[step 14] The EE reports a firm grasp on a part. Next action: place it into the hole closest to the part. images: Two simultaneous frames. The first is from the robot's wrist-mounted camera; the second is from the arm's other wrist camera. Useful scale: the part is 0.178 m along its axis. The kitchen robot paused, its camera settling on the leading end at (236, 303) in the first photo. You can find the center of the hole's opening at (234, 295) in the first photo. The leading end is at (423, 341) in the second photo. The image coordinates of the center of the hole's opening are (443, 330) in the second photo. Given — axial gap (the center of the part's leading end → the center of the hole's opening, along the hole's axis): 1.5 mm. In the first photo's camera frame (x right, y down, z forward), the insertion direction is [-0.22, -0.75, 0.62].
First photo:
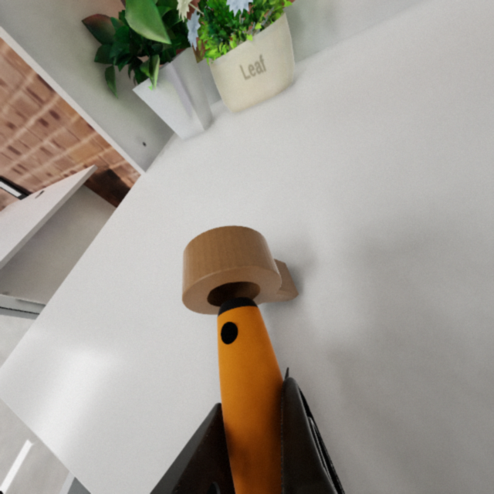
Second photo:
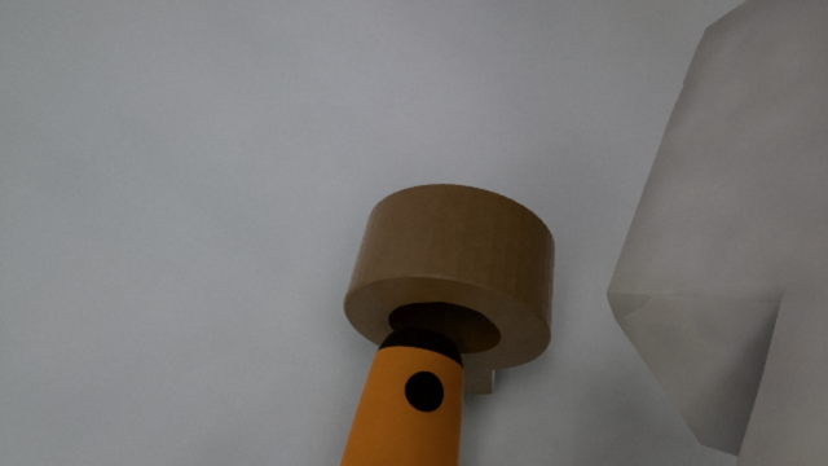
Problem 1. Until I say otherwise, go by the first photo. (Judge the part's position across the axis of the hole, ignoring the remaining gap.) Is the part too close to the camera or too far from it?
Too far
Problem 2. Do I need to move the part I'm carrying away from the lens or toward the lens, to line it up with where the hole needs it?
I need to move it toward the lens.
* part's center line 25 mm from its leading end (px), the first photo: (246, 356)
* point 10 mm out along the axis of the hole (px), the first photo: (238, 314)
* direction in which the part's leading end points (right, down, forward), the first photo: [-0.22, -0.76, 0.61]
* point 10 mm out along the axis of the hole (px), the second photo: (437, 369)
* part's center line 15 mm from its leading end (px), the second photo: (412, 400)
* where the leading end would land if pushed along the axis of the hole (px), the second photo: (424, 336)
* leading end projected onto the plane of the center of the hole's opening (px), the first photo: (236, 300)
